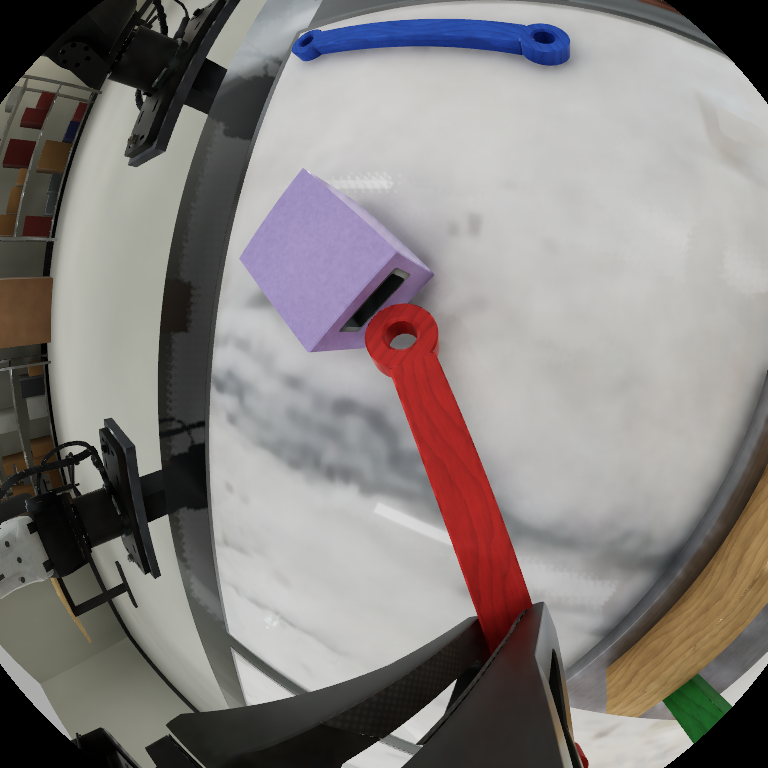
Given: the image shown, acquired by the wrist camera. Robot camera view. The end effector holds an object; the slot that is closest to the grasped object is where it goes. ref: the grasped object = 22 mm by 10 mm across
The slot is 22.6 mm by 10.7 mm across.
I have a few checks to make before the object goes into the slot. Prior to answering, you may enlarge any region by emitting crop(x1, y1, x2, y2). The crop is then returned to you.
crop(250, 160, 610, 520)
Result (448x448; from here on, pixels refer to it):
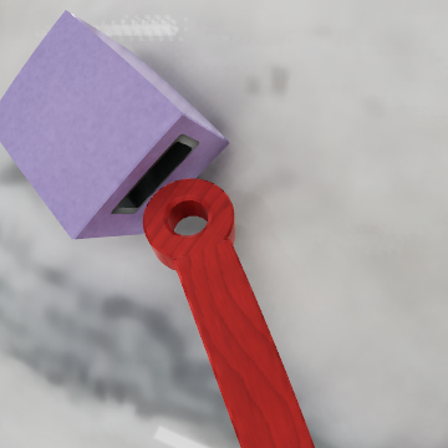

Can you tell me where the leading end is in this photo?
x=176, y=191

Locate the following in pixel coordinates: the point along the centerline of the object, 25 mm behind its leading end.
x=210, y=274

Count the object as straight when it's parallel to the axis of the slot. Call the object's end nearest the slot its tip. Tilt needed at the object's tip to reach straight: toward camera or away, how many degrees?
Toward, 16°

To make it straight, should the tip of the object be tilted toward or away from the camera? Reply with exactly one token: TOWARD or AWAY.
TOWARD

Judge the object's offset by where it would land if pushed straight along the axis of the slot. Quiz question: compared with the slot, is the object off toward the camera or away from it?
Away from it

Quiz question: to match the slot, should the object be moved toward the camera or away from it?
Toward it

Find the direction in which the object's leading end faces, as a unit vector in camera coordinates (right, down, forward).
[-0.31, -0.87, 0.38]

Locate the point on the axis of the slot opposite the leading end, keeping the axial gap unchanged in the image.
x=168, y=191

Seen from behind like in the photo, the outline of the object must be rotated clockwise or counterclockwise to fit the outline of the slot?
counterclockwise

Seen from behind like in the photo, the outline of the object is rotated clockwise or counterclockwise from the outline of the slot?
clockwise

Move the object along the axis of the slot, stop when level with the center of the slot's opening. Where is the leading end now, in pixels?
x=163, y=177

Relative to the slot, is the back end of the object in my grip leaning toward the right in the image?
No

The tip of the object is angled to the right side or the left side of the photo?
It is angled to the right side.
